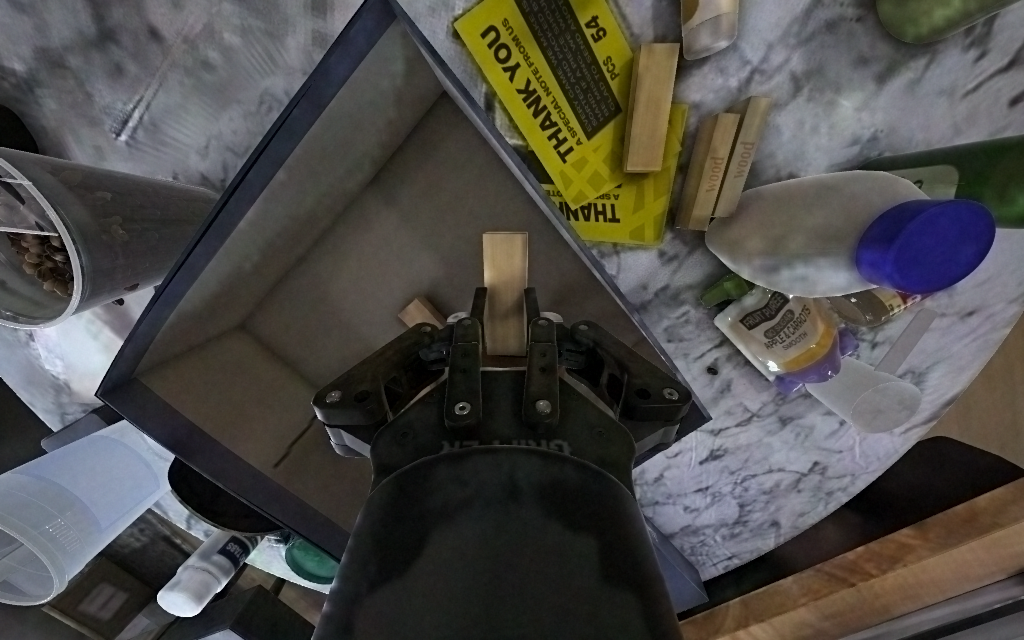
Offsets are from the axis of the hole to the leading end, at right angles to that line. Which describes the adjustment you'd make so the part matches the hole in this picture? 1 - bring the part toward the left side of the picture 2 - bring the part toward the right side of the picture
2

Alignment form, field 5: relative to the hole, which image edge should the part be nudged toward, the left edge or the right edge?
Right edge

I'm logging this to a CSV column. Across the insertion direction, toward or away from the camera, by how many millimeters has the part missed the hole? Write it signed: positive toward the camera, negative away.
5
